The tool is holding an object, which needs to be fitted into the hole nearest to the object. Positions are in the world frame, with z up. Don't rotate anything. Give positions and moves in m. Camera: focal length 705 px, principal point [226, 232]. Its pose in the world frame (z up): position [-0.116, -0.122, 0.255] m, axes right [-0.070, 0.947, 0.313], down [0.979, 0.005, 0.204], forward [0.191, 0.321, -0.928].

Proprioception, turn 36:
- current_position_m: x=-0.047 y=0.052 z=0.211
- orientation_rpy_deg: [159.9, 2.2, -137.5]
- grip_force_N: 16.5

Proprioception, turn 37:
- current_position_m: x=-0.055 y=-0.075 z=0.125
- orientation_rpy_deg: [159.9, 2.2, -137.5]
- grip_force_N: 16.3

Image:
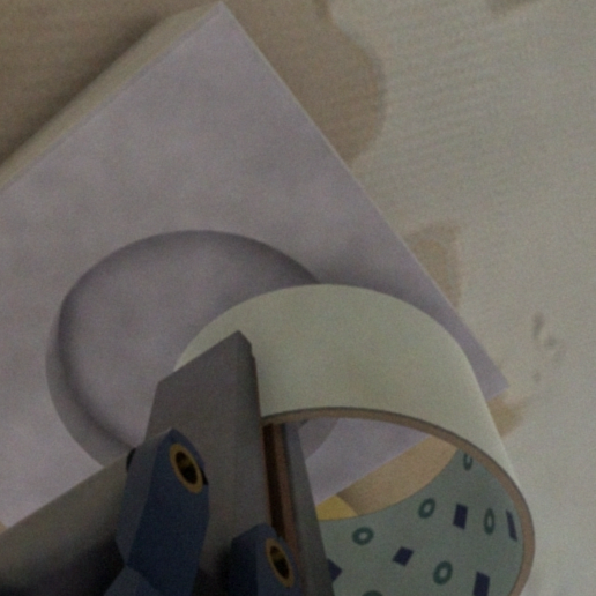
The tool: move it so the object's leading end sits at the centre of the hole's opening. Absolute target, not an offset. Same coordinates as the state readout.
x=-0.058 y=-0.101 z=0.100
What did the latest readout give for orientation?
[159.9, 2.2, -137.5]
